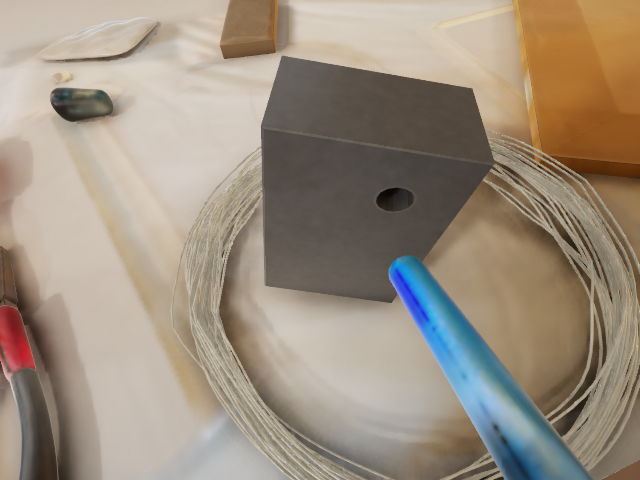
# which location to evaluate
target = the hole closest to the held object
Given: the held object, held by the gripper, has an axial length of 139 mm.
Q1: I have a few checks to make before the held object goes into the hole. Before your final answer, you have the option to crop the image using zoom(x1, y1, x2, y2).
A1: zoom(200, 60, 520, 380)
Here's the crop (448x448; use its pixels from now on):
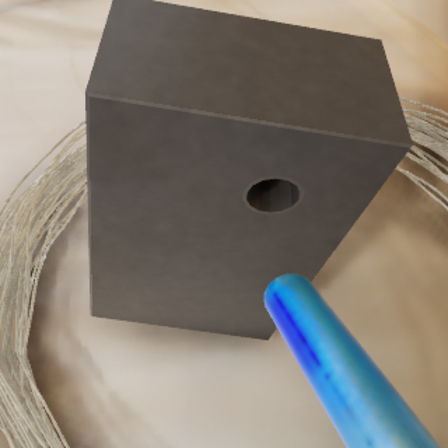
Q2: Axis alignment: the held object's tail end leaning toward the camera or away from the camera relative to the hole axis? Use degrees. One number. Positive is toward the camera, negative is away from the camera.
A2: 25
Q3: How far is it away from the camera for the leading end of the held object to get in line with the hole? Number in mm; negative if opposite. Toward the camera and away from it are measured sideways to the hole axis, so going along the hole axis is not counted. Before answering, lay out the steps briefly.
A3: Leading end at (284, 288), hole at (272, 196)
Gap along the axis ≈ 25.0 mm
Pushed straight in, it lands at (277, 186)
Its miss has a component of 9.0 px toward the camera
Scale that way ≈ 3.15 px/mm
Offset = 9.0 / 3.15 = 2.9 mm
Final answer: 2.9
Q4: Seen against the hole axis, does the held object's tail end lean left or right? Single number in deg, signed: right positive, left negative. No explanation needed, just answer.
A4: 18
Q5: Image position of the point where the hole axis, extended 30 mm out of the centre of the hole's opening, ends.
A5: (279, 320)
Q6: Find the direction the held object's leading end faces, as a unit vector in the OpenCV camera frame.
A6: [-0.14, -0.46, 0.88]
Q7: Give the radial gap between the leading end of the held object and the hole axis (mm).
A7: 3.1 mm
